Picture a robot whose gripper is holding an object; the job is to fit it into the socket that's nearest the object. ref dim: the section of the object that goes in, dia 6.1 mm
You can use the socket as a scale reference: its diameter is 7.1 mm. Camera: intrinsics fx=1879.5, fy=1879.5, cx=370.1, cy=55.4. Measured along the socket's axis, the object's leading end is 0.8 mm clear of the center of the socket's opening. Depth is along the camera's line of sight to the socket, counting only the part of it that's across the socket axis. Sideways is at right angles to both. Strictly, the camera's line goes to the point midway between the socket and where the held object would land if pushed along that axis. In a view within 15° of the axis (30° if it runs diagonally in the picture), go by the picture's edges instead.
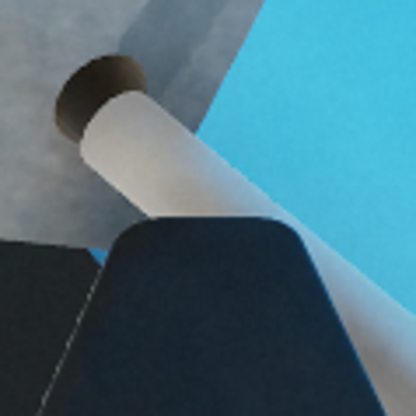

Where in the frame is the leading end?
[111, 124]

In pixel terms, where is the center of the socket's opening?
[101, 99]

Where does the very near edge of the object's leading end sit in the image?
[95, 107]

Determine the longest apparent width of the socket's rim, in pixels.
105

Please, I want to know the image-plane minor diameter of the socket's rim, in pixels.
74

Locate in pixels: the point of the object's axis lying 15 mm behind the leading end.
[266, 255]

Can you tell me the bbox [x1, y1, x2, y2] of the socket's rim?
[54, 54, 146, 143]

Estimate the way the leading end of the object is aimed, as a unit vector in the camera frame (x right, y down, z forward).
[-0.72, -0.55, 0.43]

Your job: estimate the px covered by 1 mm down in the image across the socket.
15.0

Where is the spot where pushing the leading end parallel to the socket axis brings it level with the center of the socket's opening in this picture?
[105, 118]

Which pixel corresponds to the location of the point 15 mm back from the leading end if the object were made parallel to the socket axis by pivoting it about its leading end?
[234, 248]

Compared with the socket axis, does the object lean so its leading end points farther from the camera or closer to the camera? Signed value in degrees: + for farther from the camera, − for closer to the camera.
-13

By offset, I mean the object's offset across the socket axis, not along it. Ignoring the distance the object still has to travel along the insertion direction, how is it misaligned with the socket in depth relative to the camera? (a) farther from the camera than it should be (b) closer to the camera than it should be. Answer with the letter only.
a

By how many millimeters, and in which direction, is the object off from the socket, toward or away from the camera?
1.7 mm away from the camera

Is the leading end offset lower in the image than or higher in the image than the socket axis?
Lower
